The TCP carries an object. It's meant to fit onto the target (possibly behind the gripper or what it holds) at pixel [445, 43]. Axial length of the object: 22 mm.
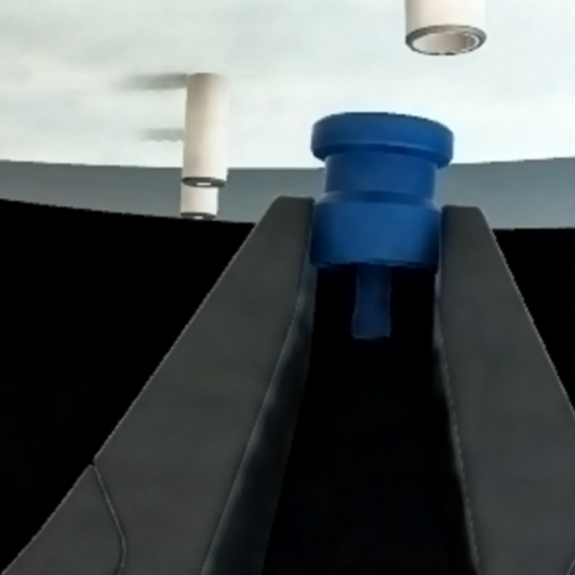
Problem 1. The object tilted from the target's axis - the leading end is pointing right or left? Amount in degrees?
right, 4°
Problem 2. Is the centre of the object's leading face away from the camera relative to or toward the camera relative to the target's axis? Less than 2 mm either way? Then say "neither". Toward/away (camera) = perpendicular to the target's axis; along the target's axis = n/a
away
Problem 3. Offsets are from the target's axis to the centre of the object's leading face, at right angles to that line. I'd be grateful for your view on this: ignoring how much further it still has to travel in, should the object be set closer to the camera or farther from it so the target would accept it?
closer
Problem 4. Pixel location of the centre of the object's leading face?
[383, 128]
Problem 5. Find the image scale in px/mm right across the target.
9.7
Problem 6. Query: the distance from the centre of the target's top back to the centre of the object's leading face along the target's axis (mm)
8.0 mm
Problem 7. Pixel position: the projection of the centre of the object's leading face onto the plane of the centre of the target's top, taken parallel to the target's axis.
[381, 56]
